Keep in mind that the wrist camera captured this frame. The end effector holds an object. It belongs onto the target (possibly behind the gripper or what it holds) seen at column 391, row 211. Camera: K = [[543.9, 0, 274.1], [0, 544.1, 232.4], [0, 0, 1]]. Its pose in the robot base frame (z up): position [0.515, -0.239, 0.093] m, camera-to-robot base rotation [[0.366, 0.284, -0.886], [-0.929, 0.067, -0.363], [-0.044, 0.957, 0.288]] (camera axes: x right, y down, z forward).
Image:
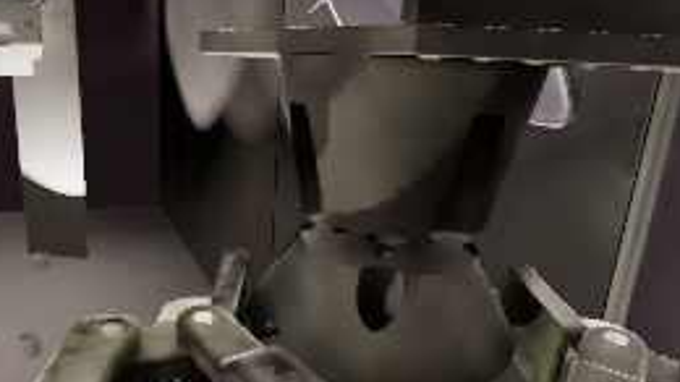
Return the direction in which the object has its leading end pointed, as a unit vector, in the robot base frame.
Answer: [0.09, 0.03, -1.00]
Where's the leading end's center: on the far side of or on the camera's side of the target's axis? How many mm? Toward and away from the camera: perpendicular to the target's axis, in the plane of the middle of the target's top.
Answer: Unclear from this view: somewhere between 4.0 mm to the camera's side and 9.0 mm to the far side. A closer look or another angle would help.
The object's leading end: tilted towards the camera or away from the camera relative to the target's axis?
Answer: towards
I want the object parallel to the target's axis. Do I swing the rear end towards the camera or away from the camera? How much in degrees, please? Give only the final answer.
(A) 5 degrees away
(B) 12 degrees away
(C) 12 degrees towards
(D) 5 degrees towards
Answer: D
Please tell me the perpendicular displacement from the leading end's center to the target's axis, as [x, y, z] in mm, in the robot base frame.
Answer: [3.0, 1.6, 0.0]
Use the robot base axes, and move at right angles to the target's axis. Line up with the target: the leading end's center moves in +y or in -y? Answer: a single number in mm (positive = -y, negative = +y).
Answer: -1.6
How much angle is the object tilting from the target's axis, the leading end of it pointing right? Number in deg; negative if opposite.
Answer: +2
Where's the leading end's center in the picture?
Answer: [387, 236]
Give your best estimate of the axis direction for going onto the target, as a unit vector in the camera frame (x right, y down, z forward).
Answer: [0.04, -0.96, -0.29]
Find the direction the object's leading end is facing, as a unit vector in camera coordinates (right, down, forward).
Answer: [0.05, -0.92, -0.38]
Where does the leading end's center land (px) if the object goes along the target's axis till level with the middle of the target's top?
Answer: [390, 208]
